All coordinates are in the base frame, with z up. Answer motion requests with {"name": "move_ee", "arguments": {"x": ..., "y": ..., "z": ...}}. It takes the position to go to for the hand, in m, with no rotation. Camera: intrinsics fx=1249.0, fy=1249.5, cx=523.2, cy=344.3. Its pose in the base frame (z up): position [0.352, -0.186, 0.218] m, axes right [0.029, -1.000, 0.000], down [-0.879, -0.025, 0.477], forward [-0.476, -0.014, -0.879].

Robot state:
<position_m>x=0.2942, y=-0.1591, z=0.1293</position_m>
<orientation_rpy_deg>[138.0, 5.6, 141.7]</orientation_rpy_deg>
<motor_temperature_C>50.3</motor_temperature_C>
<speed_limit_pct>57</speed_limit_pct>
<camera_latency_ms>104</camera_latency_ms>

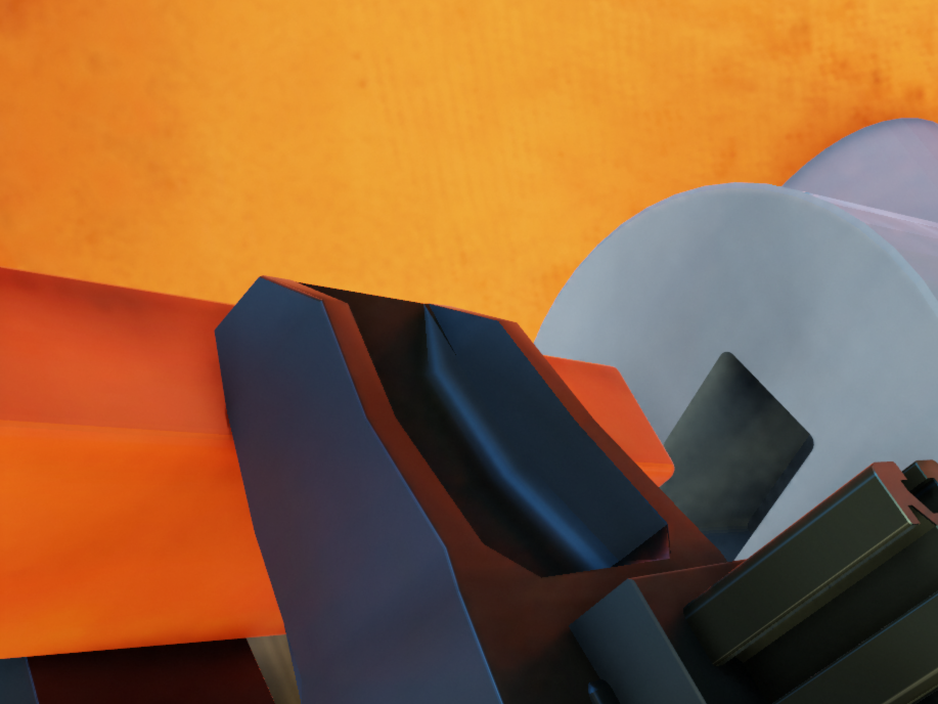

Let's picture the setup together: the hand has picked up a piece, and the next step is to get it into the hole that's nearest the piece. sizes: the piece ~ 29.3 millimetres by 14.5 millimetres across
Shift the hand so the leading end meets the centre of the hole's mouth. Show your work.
Now at x=0.2942, y=-0.1591, z=0.1293
Move by x=-0.0135, y=-0.0199, z=-0.0204
x: 0.2942 - 0.0135 = 0.2807
y: -0.1591 - 0.0199 = -0.1790
z: 0.1293 - 0.0204 = 0.1089
Answer: {"name": "move_ee", "arguments": {"x": 0.2807, "y": -0.1790, "z": 0.1089}}

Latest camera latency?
104 ms

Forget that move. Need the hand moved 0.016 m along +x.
{"name": "move_ee", "arguments": {"x": 0.3102, "y": -0.1591, "z": 0.1293}}
